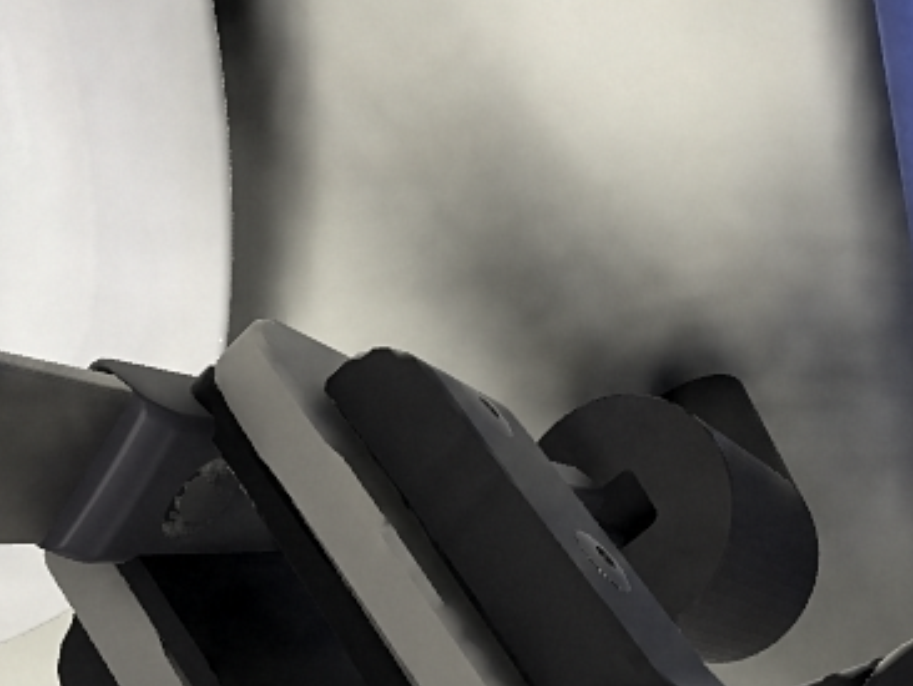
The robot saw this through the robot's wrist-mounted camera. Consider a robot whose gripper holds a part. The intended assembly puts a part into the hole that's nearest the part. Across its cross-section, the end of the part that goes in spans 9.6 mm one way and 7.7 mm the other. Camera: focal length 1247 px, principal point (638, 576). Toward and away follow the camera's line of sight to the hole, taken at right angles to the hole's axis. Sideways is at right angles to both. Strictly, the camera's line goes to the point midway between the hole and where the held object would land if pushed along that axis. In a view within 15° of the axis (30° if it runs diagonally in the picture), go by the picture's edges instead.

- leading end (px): (575, 502)
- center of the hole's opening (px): (615, 515)
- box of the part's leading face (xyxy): [539, 464, 611, 540]
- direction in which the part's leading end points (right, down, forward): [0.22, -0.03, 0.98]
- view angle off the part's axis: 15.6°
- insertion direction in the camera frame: [0.41, 0.14, 0.90]
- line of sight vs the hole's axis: 27.7°

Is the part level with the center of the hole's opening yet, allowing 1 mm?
no
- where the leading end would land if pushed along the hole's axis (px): (605, 515)
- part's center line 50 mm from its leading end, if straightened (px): (376, 418)

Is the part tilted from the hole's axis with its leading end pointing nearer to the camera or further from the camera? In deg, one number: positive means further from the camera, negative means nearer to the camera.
14.7

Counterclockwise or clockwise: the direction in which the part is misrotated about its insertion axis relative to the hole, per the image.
counterclockwise

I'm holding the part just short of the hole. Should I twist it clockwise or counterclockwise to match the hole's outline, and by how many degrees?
Clockwise, 18.4 degrees.

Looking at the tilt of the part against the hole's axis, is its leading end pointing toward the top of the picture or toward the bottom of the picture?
up

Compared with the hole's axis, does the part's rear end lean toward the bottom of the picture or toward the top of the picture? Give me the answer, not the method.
down

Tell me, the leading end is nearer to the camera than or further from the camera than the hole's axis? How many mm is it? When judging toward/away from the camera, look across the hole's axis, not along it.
further, 1.6 mm

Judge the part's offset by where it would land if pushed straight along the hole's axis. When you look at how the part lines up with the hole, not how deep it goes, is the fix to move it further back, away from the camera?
No
